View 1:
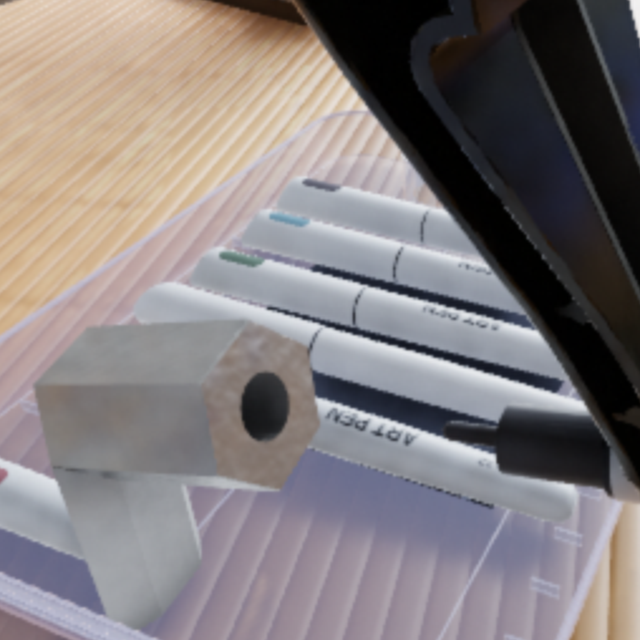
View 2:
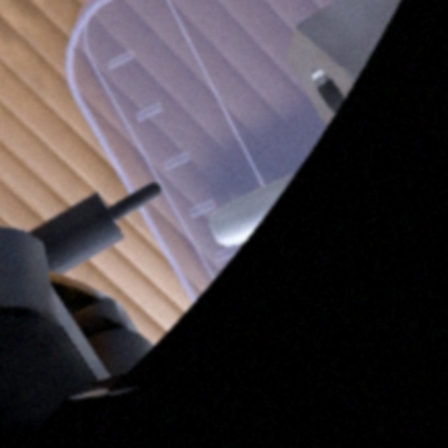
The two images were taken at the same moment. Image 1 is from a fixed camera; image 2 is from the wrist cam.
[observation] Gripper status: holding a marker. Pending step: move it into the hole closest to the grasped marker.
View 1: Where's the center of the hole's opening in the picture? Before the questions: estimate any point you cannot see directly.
(265, 406)
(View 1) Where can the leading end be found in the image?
(443, 430)
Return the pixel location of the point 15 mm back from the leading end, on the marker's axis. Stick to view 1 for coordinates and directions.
(550, 442)
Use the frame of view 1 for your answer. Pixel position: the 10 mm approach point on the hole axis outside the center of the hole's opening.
(318, 407)
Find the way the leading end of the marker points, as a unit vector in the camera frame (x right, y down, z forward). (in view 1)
[-0.91, -0.05, 0.41]
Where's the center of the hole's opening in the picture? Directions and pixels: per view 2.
(331, 95)
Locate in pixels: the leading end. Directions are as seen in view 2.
(160, 186)
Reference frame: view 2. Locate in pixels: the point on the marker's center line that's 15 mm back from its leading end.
(83, 231)
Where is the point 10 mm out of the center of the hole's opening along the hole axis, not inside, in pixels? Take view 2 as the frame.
(281, 128)
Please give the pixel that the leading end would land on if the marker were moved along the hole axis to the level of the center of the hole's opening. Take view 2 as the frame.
(321, 80)
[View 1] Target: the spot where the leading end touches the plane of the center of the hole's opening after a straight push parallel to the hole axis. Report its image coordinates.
(260, 425)
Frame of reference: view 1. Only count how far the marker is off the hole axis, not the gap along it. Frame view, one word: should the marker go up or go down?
up
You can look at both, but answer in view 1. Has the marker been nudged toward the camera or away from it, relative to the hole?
Toward it
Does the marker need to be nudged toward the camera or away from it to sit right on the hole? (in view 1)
Away from it
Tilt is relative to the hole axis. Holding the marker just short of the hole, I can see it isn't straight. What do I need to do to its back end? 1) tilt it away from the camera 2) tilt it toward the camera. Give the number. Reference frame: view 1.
2
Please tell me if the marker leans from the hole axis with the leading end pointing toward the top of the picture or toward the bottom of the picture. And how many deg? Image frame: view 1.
up, 5°
